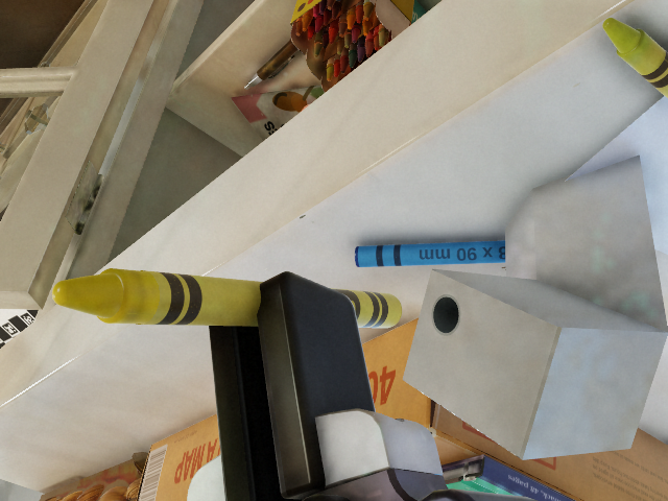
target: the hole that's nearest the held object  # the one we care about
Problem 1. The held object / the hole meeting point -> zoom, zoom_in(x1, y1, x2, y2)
zoom_in(320, 190, 520, 390)
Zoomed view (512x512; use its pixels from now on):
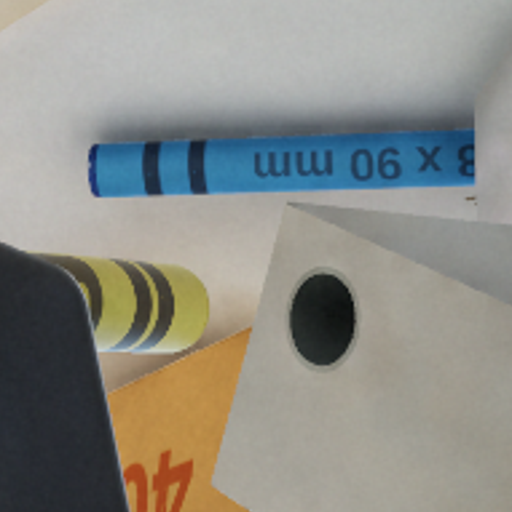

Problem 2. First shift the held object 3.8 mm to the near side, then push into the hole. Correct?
Not yet. That move goes the wrong way. Tilt the held object's rear end 21° to the far side, pivoting on its leading end. Move the held object 3.8 mm to the far side. Then slide it straight in.

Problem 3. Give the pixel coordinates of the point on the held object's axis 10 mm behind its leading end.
(117, 305)

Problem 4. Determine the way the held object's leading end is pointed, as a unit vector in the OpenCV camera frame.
[0.55, 0.09, 0.83]

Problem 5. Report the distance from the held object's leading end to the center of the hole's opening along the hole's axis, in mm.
22.5 mm

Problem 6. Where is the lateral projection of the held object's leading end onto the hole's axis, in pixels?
(147, 309)

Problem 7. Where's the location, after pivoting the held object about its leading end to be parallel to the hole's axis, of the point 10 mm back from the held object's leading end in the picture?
(86, 303)
